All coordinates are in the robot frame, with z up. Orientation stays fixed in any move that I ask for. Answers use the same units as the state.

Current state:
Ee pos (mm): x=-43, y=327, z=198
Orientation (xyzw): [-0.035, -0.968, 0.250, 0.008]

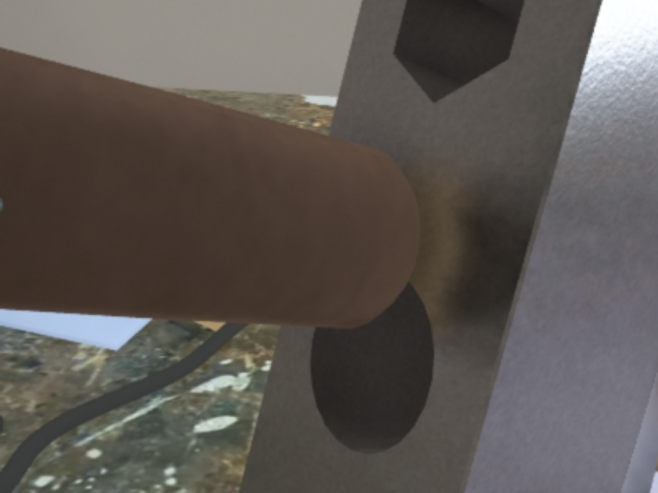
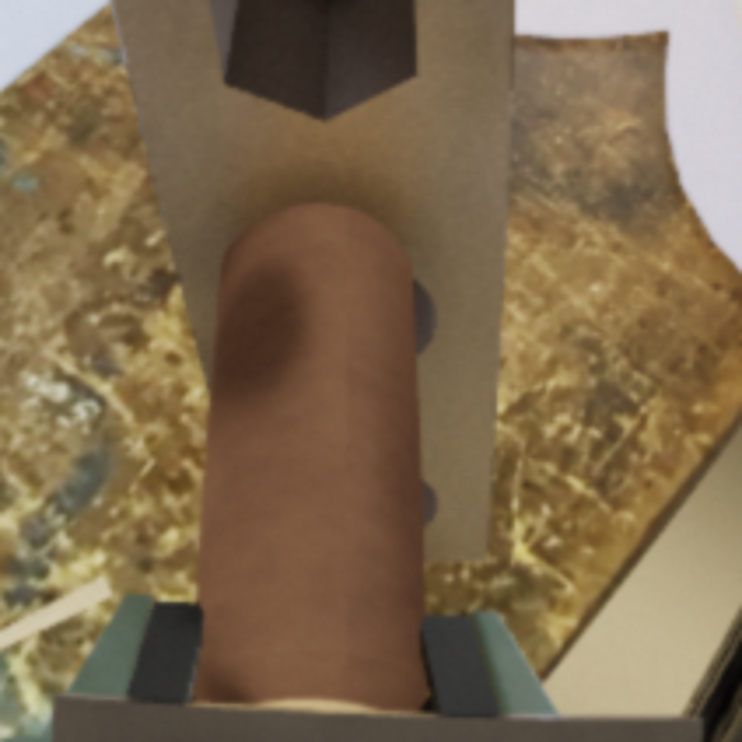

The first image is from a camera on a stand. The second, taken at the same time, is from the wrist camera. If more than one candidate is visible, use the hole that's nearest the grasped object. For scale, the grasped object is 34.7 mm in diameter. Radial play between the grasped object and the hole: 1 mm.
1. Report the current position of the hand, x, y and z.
x=-43, y=327, z=198
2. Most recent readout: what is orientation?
[-0.035, -0.968, 0.250, 0.008]
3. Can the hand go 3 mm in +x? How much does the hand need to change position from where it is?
x=3, y=0, z=0
